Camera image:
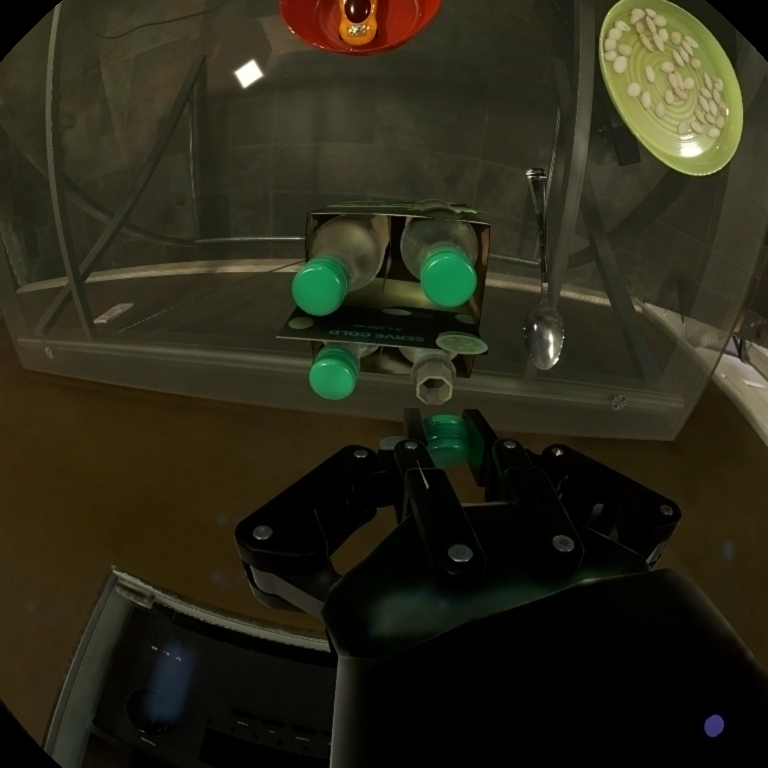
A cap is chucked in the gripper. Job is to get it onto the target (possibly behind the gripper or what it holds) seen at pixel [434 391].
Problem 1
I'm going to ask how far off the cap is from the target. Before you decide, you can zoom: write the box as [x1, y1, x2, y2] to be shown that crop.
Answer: [390, 370, 520, 500]
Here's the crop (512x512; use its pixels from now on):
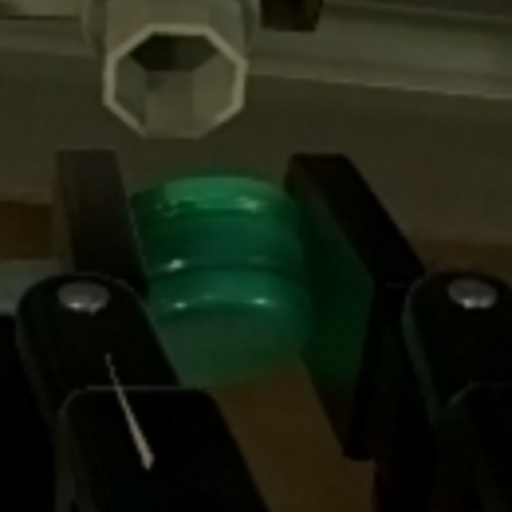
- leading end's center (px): (198, 224)
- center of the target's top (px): (174, 83)
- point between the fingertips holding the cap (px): (198, 220)
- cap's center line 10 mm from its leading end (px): (205, 297)
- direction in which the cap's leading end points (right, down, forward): [0.00, -0.81, 0.58]
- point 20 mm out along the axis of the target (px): (179, 180)
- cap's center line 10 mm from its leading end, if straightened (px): (201, 281)
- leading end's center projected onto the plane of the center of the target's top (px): (191, 110)

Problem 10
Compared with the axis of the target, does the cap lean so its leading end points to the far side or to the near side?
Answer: near side

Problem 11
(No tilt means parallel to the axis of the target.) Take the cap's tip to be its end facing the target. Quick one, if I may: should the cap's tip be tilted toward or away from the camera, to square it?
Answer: Away

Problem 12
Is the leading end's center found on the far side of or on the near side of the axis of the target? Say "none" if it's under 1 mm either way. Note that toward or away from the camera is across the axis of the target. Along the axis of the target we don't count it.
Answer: far side

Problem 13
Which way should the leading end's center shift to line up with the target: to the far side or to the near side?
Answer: near side

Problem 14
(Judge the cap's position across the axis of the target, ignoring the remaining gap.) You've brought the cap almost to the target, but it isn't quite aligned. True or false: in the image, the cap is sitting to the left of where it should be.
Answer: False

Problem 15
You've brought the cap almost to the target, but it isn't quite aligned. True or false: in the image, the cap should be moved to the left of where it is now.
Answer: True
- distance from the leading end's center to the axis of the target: 5.2 mm
